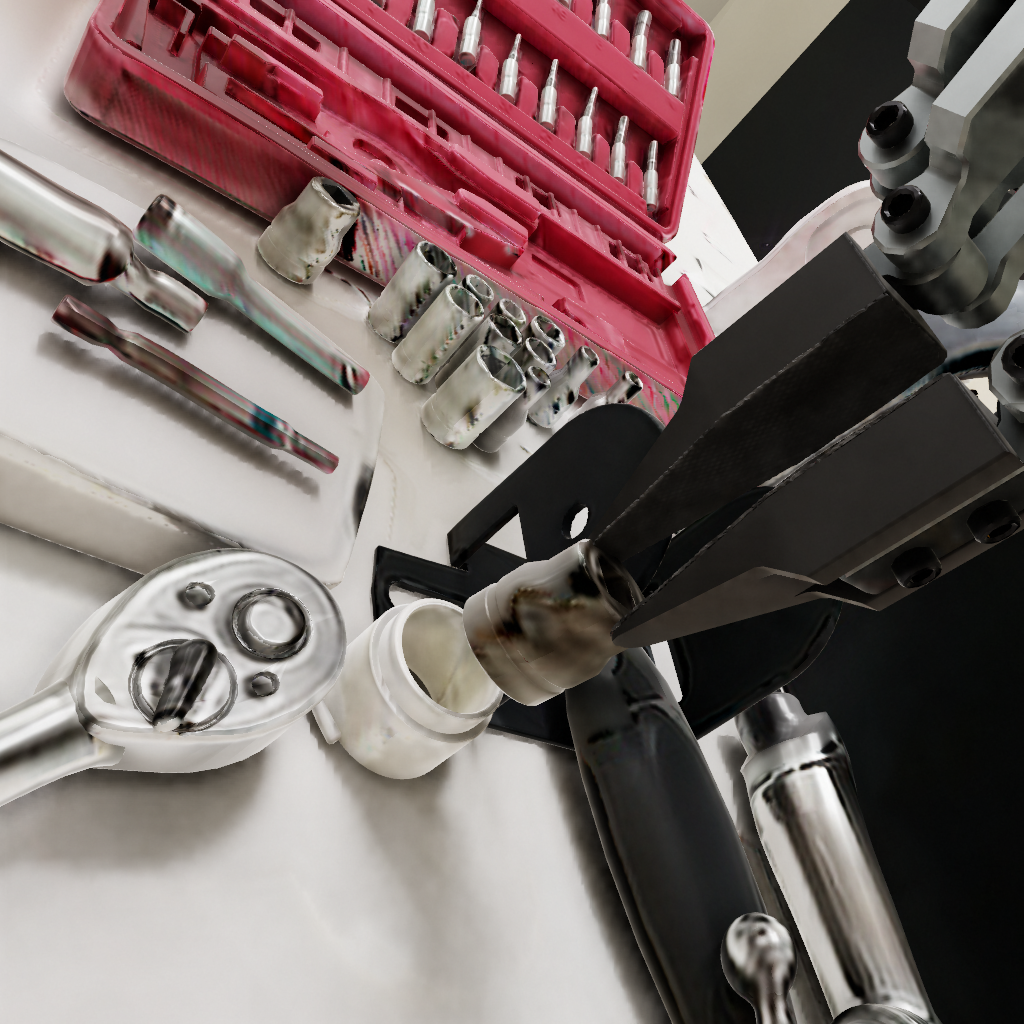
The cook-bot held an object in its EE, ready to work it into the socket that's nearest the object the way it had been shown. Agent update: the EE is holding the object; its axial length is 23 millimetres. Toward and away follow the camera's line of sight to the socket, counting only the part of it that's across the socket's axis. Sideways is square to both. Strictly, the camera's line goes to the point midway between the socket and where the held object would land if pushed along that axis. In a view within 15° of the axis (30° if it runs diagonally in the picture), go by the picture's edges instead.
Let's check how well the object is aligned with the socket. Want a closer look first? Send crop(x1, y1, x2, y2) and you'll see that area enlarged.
crop(300, 560, 620, 880)
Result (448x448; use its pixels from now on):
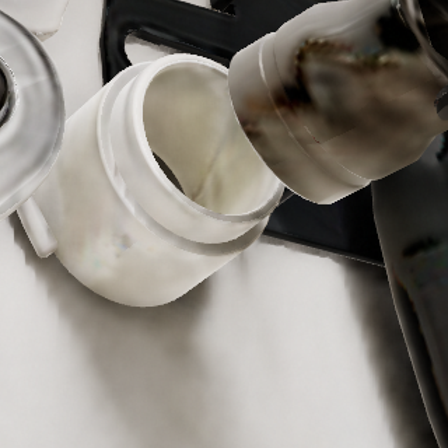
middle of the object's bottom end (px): (284, 128)
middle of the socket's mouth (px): (213, 136)
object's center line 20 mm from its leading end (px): (419, 46)
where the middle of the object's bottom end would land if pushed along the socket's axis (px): (230, 172)
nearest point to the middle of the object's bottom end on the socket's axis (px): (266, 91)

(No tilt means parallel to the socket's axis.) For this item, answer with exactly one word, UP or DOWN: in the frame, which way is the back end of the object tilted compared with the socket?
DOWN

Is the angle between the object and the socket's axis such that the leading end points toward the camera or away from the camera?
toward

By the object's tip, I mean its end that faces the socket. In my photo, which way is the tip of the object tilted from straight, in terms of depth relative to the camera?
Toward the camera

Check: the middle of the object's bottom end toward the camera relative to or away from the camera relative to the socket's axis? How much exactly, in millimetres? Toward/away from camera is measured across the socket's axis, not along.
toward, 1.9 mm

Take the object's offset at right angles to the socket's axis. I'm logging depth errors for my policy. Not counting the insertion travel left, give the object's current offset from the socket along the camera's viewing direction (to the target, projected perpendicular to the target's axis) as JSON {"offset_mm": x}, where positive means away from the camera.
{"offset_mm": -1.9}
